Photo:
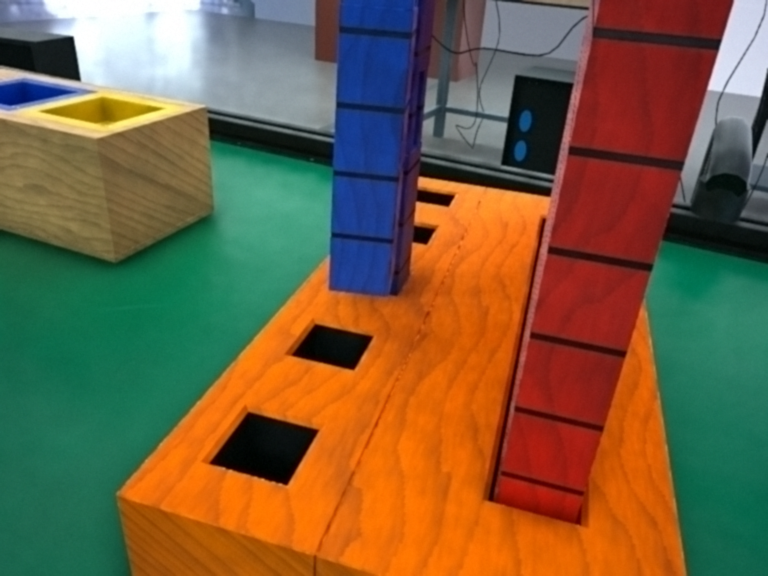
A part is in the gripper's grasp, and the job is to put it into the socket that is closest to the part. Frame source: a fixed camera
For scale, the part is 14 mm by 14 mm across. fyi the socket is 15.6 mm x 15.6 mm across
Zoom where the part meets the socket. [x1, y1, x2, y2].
[120, 30, 570, 480]
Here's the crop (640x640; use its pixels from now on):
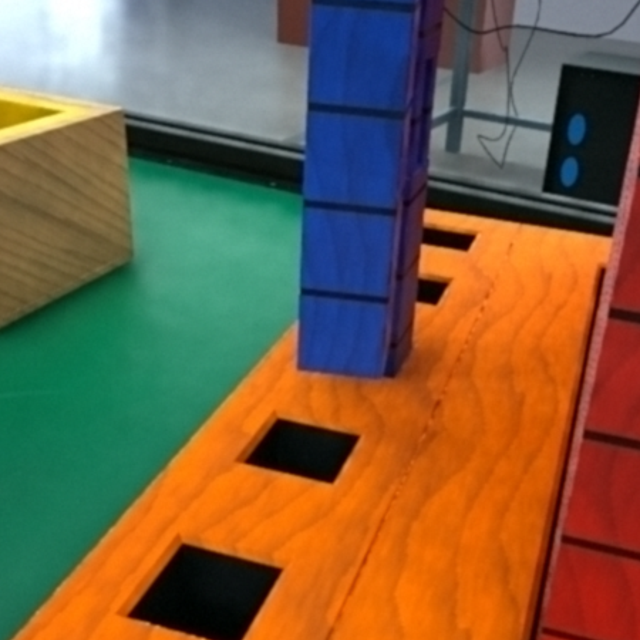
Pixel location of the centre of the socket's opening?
[303, 444]
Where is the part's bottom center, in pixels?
[344, 357]
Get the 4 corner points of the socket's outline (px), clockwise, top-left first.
[276, 410], [365, 429], [334, 482], [238, 460]
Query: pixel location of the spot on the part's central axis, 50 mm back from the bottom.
[365, 44]
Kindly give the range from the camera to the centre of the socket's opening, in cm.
14.9 cm
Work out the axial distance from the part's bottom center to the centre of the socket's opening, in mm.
12 mm
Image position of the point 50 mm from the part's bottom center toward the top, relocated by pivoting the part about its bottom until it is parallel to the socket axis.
[361, 46]
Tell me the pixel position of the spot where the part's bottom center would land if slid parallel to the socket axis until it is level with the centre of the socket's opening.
[341, 420]
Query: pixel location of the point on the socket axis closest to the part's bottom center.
[305, 379]
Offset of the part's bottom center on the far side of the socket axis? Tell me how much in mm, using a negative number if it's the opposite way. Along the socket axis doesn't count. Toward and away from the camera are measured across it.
8
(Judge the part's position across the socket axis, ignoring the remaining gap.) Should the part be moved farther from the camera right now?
No
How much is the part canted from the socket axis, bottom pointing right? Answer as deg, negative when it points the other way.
-0.7
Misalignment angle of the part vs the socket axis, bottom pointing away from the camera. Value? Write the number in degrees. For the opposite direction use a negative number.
-1.8
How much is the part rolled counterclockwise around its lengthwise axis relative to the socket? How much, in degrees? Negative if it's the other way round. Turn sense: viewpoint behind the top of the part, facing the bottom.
10.3
